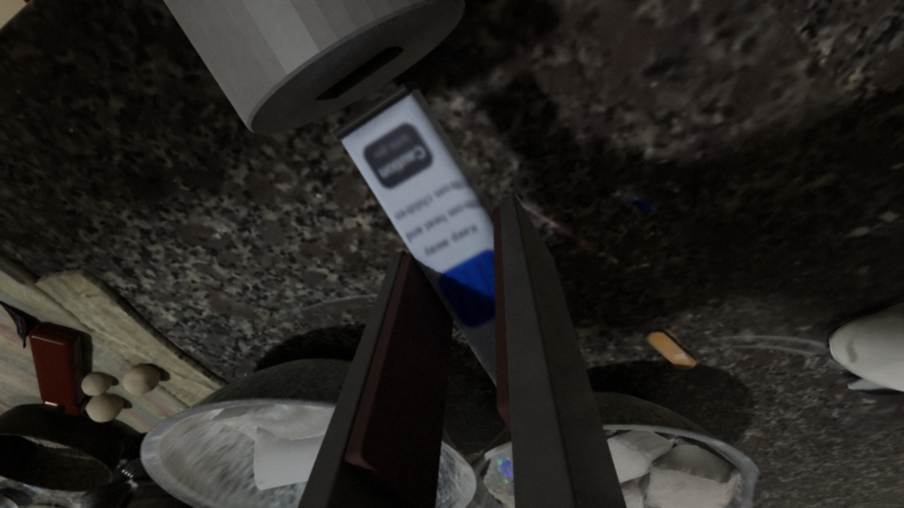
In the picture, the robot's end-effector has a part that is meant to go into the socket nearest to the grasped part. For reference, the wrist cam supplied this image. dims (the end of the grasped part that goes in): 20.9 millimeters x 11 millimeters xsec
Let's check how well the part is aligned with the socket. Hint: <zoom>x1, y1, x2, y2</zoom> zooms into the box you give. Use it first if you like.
<zoom>190, 0, 570, 380</zoom>
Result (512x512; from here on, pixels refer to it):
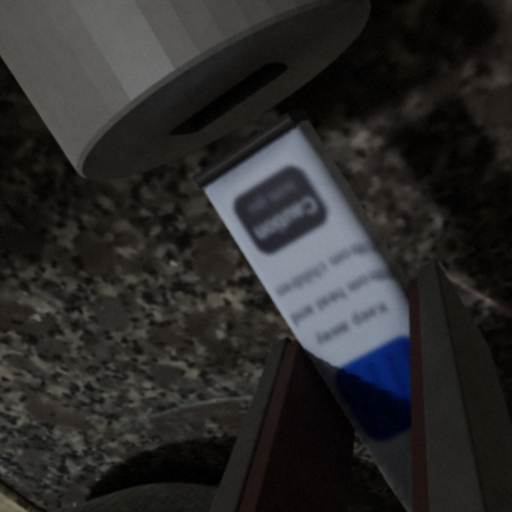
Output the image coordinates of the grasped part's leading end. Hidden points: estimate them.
[249, 142]
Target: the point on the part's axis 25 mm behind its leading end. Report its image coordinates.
[326, 273]
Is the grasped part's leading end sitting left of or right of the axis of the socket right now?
left
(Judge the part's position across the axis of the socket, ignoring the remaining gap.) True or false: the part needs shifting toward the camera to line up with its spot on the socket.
False
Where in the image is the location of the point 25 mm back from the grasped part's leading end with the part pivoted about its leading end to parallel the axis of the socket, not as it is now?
[325, 274]
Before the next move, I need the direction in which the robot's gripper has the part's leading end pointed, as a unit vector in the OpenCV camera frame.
[-0.50, -0.83, -0.24]
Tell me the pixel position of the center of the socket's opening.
[229, 100]
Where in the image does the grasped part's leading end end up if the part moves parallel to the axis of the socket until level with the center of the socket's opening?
[223, 98]
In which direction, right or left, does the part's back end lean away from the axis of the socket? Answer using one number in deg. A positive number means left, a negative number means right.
-1
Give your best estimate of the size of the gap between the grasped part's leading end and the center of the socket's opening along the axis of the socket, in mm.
7.8
